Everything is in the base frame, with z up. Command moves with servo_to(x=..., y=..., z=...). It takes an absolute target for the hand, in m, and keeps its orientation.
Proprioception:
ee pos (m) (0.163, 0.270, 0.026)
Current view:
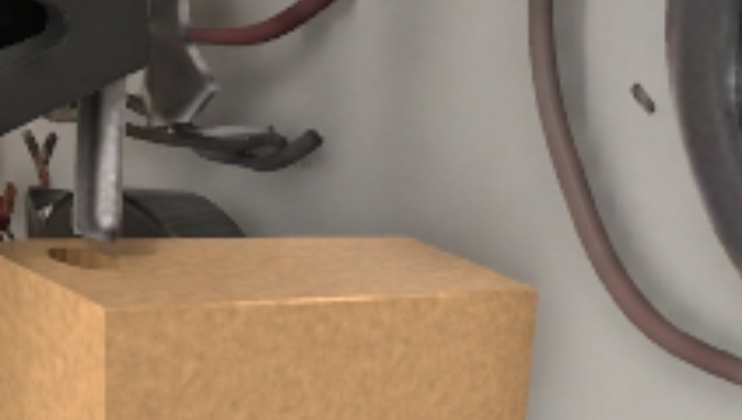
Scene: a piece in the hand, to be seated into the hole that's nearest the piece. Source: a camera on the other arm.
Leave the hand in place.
servo_to(x=0.163, y=0.270, z=0.026)
